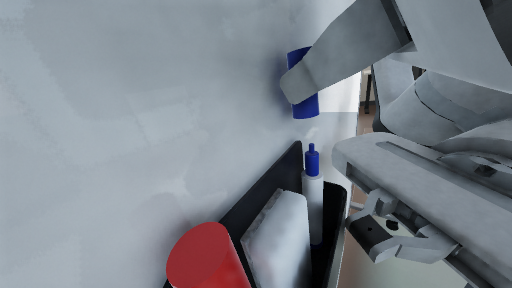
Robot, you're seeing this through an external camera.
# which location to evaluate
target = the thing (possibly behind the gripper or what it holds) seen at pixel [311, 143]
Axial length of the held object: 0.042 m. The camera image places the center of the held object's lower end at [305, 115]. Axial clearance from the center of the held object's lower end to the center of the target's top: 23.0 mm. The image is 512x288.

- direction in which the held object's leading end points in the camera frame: [0.21, 0.90, 0.37]
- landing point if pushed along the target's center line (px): [307, 143]
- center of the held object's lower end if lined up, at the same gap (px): [310, 114]
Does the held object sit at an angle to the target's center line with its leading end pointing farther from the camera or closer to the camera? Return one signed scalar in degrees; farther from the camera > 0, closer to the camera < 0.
0
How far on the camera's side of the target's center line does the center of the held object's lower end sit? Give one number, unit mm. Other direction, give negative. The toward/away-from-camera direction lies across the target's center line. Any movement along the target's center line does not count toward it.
-0.9
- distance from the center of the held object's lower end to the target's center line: 3.3 mm
